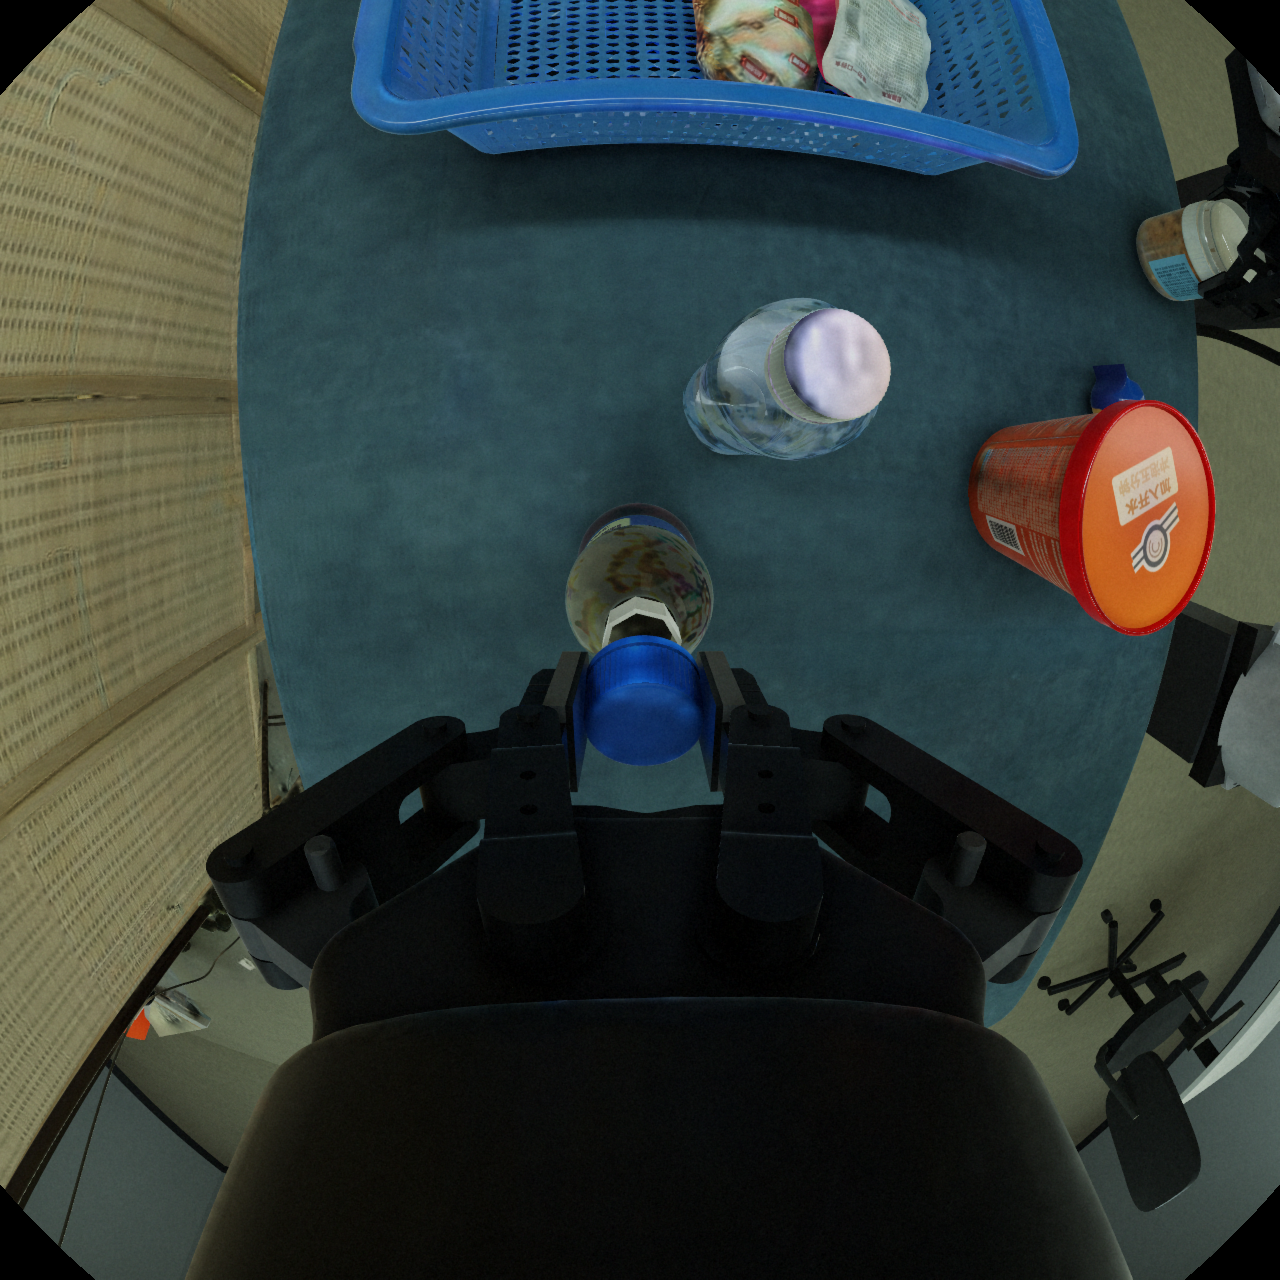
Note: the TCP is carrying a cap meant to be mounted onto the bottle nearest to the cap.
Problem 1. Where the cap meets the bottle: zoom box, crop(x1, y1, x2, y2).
crop(510, 530, 750, 770)
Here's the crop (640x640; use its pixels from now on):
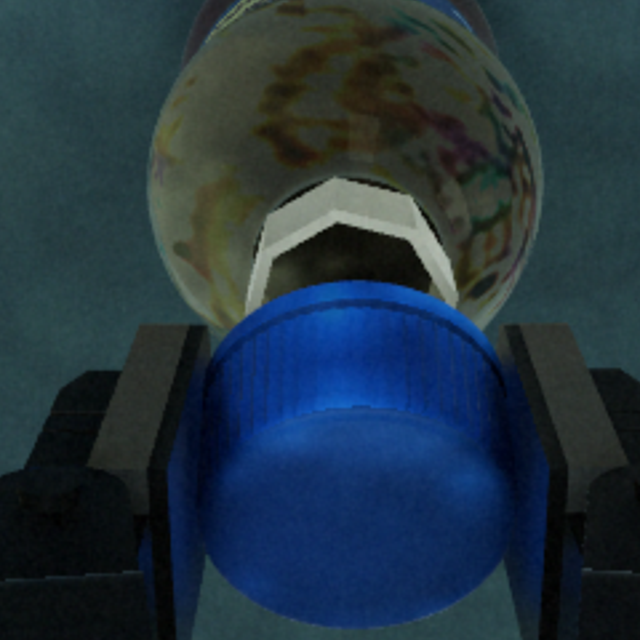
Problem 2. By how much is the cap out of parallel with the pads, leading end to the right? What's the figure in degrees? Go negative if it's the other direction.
-0.7
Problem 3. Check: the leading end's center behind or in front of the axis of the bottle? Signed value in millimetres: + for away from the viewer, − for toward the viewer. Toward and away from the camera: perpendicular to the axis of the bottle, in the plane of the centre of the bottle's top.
-0.1
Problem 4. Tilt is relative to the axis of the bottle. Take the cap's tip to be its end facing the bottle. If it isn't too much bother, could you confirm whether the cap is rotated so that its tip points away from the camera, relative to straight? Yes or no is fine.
No
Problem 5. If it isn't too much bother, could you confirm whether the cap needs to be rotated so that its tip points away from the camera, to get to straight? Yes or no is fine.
Yes
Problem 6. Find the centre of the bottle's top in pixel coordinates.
(349, 313)
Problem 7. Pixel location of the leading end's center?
(354, 403)
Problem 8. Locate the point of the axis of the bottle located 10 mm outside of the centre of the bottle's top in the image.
(351, 343)
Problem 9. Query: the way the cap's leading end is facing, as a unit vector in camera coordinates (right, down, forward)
[-0.02, -0.59, 0.81]
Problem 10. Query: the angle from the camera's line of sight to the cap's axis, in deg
40.1 deg
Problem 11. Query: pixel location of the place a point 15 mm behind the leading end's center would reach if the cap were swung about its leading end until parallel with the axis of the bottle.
(357, 467)
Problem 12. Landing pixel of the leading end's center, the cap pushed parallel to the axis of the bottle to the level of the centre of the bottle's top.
(350, 312)
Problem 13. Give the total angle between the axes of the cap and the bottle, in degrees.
17.2 deg
